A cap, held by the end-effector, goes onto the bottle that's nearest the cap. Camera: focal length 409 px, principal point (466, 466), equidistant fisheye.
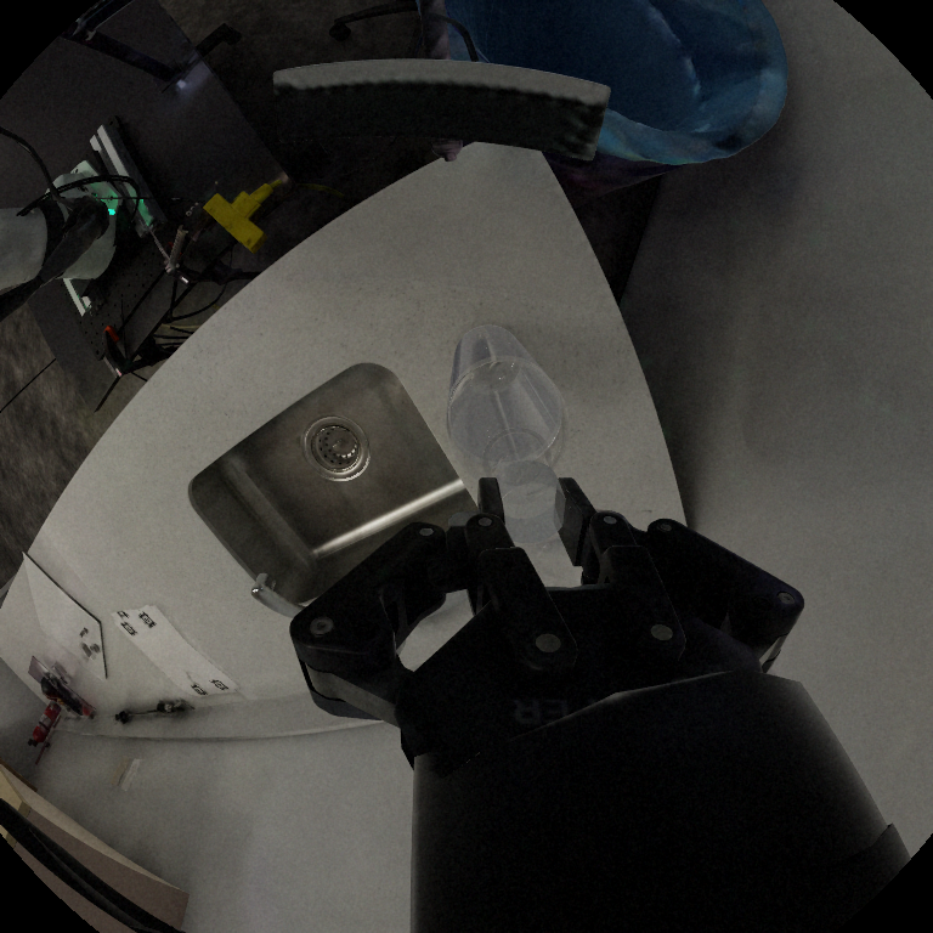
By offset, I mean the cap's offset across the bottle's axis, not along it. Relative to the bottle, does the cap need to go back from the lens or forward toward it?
Forward toward the lens, 3.5 mm.
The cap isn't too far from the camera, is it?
Yes, it is.
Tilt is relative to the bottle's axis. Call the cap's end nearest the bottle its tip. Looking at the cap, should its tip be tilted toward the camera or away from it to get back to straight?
away
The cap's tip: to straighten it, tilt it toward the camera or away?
Away, by 3.6°.
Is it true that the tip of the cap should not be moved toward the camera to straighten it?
Yes
